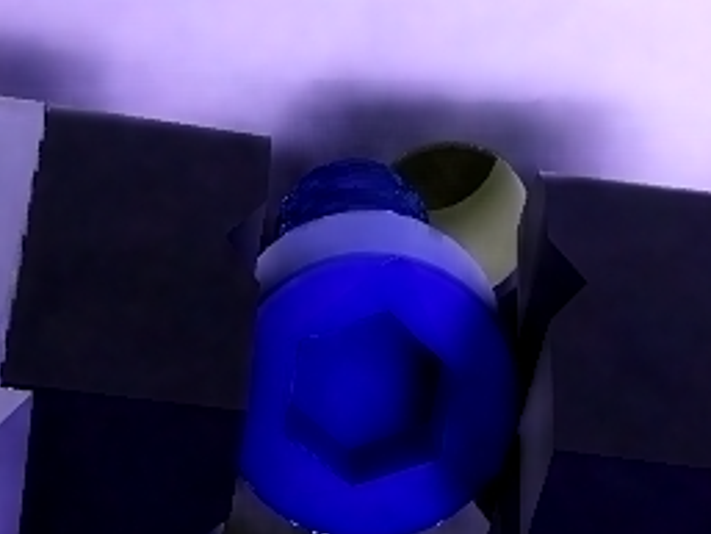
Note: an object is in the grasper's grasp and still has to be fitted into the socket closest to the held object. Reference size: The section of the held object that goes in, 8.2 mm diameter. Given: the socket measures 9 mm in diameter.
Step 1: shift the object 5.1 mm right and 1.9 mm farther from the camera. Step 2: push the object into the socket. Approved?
No. Swing the object's tail end 7° farther from the camera, pivoting on its leading end. Then make that move, and push it straight in.
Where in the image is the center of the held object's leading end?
(352, 234)
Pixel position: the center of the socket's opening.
(447, 223)
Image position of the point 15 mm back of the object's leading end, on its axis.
(363, 310)
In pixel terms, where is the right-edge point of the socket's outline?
(529, 205)
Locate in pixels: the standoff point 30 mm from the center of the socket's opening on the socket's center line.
(514, 468)
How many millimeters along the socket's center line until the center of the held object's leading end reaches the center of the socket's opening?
3.3 mm
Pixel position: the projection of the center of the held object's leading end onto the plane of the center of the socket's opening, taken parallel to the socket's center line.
(349, 212)
